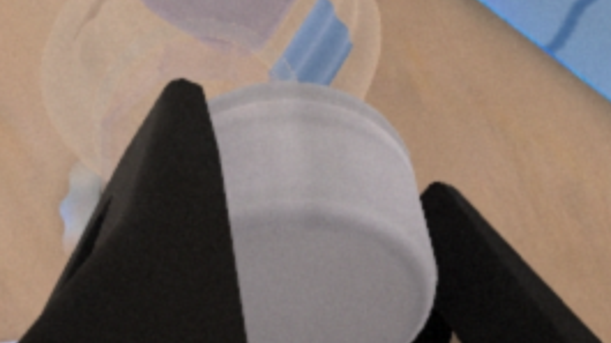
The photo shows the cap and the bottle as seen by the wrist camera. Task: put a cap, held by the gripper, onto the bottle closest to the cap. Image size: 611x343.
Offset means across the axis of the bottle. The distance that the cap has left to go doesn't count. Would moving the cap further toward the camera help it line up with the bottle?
No
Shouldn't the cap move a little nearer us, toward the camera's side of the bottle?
No
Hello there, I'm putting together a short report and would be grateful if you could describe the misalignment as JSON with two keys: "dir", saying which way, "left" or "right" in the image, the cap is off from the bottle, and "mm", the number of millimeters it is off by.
{"dir": "right", "mm": 11}
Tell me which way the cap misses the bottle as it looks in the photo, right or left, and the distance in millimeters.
Right, 11 millimeters
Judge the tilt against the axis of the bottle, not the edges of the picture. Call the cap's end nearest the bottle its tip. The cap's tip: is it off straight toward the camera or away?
Toward, by 22°.
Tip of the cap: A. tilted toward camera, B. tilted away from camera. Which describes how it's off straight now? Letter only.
A
